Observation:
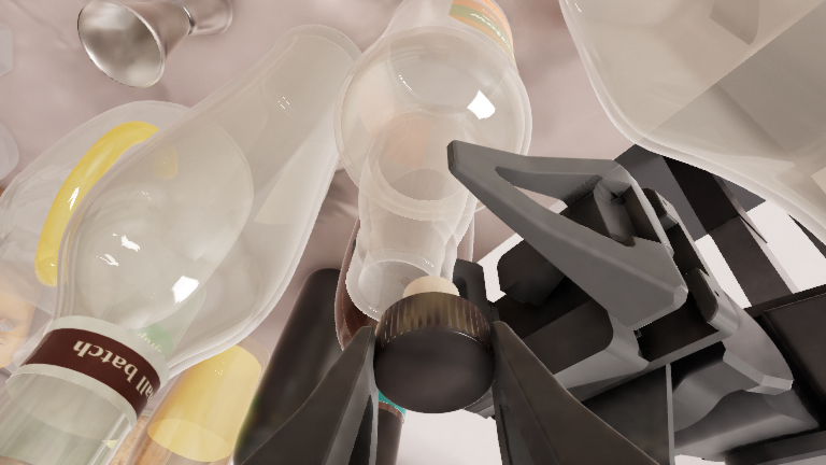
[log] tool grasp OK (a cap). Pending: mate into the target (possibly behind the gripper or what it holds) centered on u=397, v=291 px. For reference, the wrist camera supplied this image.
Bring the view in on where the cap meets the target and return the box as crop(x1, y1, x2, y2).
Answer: crop(350, 205, 610, 465)
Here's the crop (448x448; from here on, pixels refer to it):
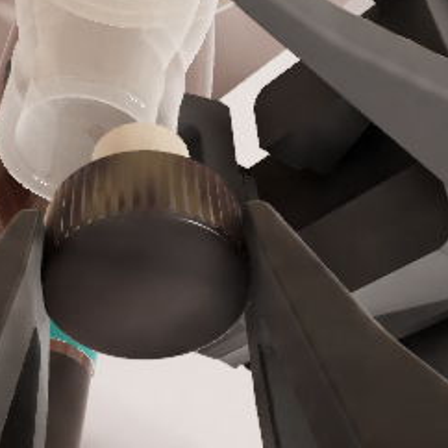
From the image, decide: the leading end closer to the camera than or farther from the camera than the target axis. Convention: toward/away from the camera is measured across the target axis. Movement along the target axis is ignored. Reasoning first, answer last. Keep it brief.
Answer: Leading end at (140, 157), target at (82, 150)
Gap along the axis ≈ 2.7 mm
Pushed straight in, it lands at (141, 145)
Its miss has a component of 14.8 px closer to the camera
Scale that way ≈ 4.28 px/mm
Offset = 14.8 / 4.28 = 3.5 mm
So: closer
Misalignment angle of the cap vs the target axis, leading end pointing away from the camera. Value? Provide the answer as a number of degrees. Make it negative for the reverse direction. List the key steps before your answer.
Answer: If it were straight, the cap would be seen about 47° from end-on
It's seen about 39° from end-on
Its tail end leans 47 - 39 = 8° closer to the camera, so its leading end points farther from the camera
So: 8
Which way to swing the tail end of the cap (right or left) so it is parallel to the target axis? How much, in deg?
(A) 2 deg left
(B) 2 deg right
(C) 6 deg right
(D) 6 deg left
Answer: D
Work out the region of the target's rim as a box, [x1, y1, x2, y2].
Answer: [13, 98, 151, 197]
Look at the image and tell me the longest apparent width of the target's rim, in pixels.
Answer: 140
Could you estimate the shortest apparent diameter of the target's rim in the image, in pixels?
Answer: 96
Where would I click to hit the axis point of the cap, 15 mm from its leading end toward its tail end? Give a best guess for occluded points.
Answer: (143, 225)
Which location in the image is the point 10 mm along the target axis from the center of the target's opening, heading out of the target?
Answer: (72, 197)
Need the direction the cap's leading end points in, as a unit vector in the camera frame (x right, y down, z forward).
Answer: [0.01, -0.52, 0.85]
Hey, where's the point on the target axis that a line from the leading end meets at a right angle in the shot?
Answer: (79, 162)
